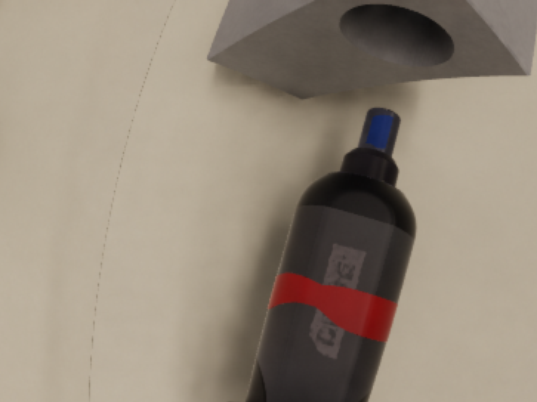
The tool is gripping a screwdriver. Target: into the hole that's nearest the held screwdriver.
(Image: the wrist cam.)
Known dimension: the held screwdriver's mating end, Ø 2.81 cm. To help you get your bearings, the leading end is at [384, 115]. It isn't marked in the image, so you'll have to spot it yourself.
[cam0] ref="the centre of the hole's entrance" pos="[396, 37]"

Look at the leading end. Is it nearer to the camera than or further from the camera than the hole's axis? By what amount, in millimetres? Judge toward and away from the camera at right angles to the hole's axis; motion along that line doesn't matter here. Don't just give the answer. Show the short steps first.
Leading end at [384, 115], hole at [396, 37]
Gap along the axis ≈ 21.0 mm
Pushed straight in, it lands at [399, 59]
Its miss has a component of 19.6 px further from the camera
Scale that way ≈ 1.56 px/mm
Offset = 19.6 / 1.56 = 12.6 mm
=> 12.6 mm further
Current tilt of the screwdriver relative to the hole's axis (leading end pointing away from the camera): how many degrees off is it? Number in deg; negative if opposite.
7
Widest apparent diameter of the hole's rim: 118 px
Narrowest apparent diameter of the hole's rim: 56 px
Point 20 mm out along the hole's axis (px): [380, 95]
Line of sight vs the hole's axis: 58 degrees
